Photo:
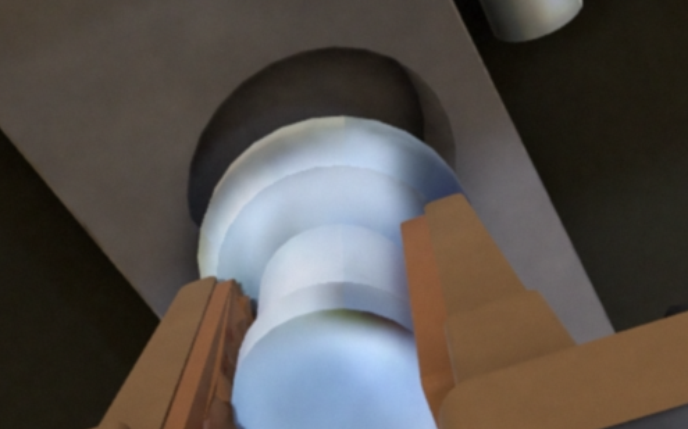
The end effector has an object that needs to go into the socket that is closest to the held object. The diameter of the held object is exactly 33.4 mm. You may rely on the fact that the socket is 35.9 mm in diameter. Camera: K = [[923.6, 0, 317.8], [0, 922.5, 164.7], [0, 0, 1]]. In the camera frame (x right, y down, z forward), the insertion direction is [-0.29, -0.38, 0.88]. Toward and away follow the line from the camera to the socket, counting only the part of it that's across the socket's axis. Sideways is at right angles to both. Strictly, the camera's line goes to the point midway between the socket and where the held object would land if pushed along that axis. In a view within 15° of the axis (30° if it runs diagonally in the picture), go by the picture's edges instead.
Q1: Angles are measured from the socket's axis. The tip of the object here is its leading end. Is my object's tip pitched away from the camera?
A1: Yes.
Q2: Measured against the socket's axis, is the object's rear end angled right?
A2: No
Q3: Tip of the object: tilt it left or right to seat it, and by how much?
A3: Left by 13°
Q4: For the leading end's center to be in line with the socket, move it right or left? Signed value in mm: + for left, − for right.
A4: -3.4
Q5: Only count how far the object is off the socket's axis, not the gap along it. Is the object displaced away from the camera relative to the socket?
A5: Yes
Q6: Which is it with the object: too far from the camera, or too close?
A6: Too far from the camera, 3.7 mm.
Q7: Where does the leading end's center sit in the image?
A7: [339, 247]
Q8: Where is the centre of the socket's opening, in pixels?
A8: [326, 182]
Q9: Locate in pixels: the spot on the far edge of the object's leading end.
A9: [405, 350]
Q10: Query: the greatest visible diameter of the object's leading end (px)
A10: 273 px
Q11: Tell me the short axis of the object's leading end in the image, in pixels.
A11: 247 px
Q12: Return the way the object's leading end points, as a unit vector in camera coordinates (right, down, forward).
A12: [0.02, -0.34, 0.94]
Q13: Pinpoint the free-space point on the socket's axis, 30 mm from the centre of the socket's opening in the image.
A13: [415, 301]
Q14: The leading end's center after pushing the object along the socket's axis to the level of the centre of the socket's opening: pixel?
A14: [319, 218]
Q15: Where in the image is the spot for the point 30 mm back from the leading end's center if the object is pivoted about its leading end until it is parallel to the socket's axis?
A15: [437, 393]
